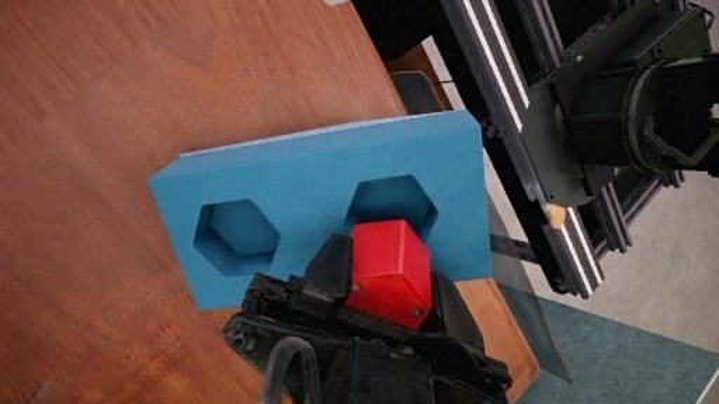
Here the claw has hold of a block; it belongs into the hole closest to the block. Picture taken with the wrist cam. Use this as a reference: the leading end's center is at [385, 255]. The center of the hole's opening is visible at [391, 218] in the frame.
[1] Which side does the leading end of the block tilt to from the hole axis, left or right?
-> right
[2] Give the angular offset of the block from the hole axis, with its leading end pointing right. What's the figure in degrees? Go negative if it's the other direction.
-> 2.5
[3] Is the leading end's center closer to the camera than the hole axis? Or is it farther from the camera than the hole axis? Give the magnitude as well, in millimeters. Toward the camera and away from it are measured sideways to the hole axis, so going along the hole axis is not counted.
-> farther, 17.6 mm
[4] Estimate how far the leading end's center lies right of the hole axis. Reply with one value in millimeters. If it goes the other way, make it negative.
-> -2.8
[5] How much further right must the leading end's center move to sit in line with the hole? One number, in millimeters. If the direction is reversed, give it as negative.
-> 2.8
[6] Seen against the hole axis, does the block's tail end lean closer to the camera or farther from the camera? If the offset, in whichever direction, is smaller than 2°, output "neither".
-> farther
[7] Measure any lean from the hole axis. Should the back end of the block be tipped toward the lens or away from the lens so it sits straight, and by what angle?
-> Toward the lens, 6.0°
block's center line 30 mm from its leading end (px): [381, 297]
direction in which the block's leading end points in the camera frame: [0.11, -0.48, 0.87]
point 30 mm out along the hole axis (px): [391, 249]
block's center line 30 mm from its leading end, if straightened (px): [384, 292]
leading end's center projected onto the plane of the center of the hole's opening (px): [385, 250]
